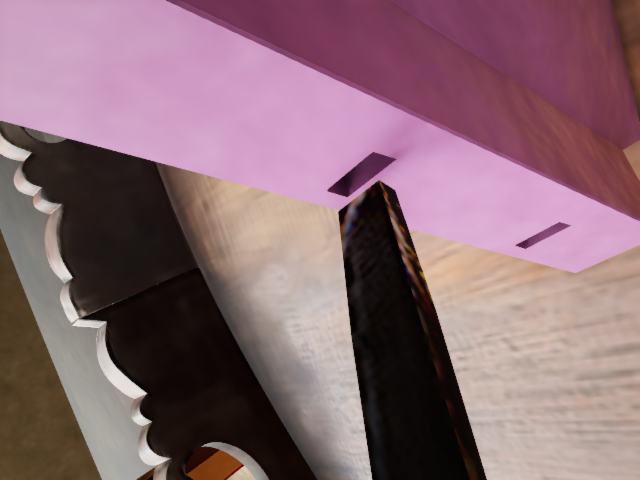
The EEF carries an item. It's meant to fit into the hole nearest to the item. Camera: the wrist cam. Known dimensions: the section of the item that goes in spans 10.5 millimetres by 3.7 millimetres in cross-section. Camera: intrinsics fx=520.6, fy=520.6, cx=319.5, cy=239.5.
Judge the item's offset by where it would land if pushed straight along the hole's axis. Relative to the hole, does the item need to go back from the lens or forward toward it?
Forward toward the lens, 1 mm.
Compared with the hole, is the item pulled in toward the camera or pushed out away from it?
Pushed out
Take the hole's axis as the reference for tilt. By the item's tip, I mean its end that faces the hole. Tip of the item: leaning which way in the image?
Right
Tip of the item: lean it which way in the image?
Left
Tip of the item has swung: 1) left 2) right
2
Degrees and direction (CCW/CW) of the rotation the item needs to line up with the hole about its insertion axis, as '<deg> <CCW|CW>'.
6.0 CCW
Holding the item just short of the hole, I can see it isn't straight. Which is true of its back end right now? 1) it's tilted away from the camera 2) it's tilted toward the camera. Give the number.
2
